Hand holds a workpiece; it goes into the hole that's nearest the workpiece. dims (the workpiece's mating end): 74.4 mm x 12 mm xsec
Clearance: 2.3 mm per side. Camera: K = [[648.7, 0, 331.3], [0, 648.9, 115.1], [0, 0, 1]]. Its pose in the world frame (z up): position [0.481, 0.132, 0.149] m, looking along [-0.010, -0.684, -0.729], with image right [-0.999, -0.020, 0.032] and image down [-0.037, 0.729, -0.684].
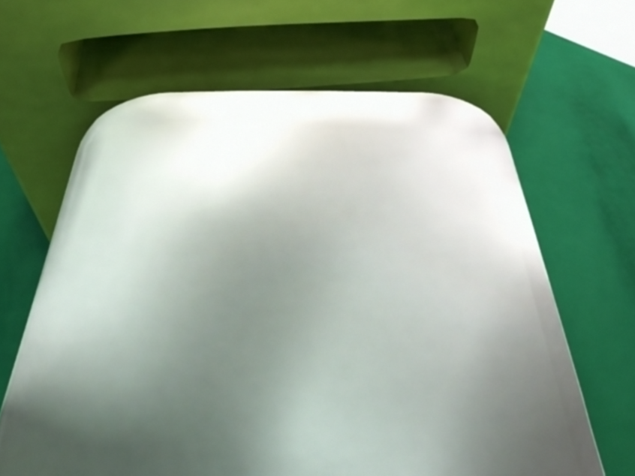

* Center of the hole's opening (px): [276, 58]
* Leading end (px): [296, 107]
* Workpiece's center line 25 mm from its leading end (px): [297, 218]
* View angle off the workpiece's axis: 46°
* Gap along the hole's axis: 8.7 mm
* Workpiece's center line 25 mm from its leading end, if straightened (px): [312, 217]
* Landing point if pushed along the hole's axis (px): [291, 76]
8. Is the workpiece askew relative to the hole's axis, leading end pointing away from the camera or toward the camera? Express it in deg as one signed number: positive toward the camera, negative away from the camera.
-1
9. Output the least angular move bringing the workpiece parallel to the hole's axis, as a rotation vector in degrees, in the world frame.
[0, 0, 6]
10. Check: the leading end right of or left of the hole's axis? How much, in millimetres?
Right, 2.3 mm
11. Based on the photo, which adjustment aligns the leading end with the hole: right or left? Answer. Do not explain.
Left
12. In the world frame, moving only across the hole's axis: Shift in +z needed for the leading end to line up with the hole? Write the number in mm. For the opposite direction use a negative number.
5.0
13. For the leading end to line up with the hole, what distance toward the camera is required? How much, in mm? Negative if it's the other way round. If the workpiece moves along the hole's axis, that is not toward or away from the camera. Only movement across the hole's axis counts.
5.2
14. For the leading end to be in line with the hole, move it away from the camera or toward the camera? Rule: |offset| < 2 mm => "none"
Toward
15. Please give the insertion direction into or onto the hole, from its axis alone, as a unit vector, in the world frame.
[0.16, -0.99, 0.00]
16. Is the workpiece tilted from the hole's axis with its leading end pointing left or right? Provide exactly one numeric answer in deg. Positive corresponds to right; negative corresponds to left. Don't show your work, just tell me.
6
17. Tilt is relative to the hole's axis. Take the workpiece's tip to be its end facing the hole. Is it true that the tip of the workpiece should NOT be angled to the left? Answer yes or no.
no
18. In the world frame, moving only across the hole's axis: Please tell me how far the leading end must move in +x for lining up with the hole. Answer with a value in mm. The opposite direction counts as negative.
2.7
